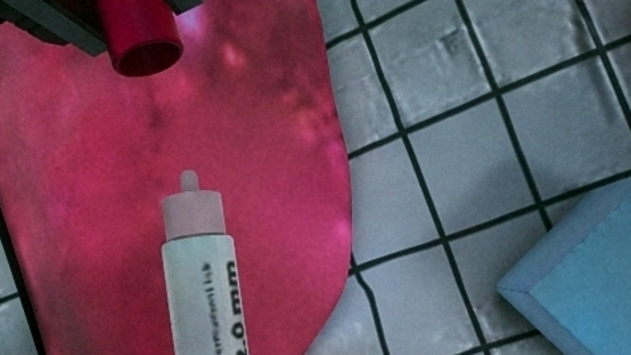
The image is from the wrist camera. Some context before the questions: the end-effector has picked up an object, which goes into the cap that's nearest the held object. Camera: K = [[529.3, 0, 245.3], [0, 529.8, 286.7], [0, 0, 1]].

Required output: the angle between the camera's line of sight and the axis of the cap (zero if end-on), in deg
65°

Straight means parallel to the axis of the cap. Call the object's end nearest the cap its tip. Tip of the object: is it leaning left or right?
Right.

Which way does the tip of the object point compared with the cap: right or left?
Right

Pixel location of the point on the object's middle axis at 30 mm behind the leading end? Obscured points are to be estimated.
(206, 311)

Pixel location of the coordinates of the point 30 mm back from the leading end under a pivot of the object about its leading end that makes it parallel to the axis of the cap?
(231, 305)

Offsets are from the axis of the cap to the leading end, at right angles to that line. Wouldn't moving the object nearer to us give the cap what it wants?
No

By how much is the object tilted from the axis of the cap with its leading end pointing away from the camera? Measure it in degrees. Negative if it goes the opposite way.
2

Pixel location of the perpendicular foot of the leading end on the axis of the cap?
(187, 175)

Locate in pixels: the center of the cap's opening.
(149, 59)

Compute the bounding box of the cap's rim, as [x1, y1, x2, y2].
[118, 42, 179, 76]

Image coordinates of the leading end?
(187, 169)

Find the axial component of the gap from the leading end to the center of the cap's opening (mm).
26.7 mm

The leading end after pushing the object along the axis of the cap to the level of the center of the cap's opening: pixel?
(148, 49)

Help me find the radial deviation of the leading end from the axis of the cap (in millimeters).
4.5 mm
